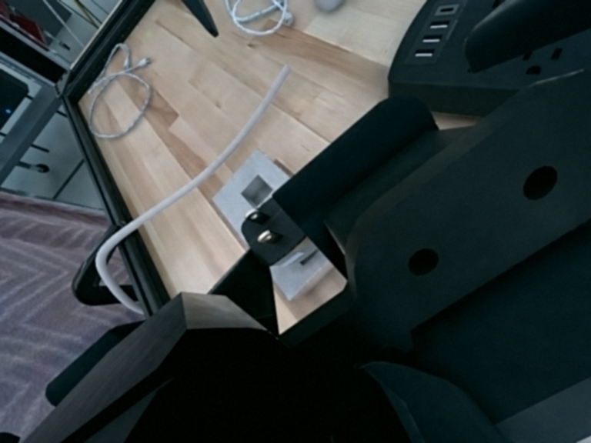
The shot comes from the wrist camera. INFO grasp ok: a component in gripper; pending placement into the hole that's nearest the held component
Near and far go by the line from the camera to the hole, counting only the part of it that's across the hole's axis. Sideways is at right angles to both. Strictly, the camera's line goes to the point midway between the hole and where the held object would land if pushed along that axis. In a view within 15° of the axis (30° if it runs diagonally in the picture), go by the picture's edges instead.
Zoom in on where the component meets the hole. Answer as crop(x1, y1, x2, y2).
crop(230, 180, 360, 310)
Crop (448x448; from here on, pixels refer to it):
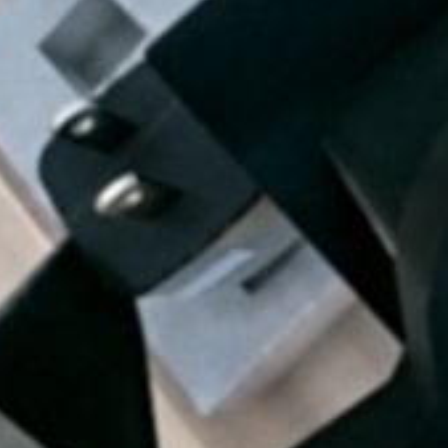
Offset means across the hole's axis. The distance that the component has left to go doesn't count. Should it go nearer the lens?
No
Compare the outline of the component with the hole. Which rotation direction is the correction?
Counterclockwise
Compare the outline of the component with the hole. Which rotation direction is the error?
Clockwise
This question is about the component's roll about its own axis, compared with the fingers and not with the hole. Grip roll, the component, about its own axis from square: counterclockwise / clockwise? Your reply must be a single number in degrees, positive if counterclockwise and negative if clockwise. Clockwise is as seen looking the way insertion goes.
0
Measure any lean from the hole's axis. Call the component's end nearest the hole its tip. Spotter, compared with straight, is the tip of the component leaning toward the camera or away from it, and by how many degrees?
Away from the camera, 3°
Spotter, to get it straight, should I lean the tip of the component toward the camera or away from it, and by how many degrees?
Toward the camera, 3°
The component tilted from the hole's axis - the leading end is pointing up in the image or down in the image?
Up
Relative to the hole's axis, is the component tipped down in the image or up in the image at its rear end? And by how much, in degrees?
Down, 2°
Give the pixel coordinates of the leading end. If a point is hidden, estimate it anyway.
x=227, y=198
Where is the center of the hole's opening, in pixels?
x=241, y=201
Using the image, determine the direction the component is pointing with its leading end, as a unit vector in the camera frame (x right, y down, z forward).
[0.33, 0.18, 0.93]
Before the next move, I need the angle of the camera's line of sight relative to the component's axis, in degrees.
20°
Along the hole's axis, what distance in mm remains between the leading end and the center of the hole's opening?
13 mm
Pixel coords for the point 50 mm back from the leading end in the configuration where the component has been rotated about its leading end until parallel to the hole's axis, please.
x=95, y=140
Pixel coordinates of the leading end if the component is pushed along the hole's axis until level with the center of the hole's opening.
x=249, y=207
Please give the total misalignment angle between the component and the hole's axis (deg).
3°
